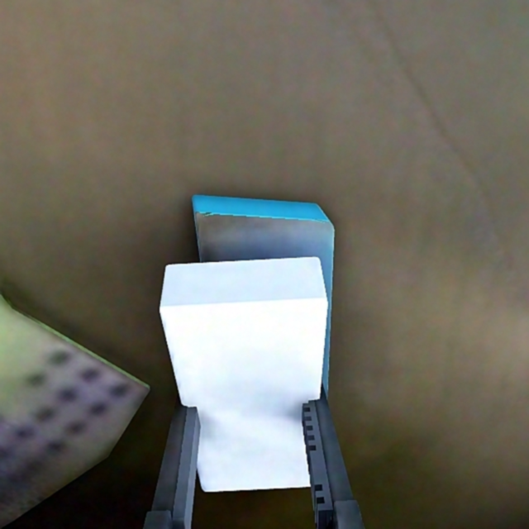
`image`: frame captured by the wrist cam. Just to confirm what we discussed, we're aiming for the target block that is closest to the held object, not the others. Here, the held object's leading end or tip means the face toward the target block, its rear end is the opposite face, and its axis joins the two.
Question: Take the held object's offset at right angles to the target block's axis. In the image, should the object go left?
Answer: No

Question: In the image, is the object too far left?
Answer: Yes

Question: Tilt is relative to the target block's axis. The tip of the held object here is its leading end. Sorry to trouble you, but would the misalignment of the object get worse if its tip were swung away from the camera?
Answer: No

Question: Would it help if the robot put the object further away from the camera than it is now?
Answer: Yes

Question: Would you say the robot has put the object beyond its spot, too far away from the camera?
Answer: No

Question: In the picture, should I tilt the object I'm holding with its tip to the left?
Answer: Yes

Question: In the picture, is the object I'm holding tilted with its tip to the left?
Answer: No

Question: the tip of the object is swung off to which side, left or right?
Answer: right
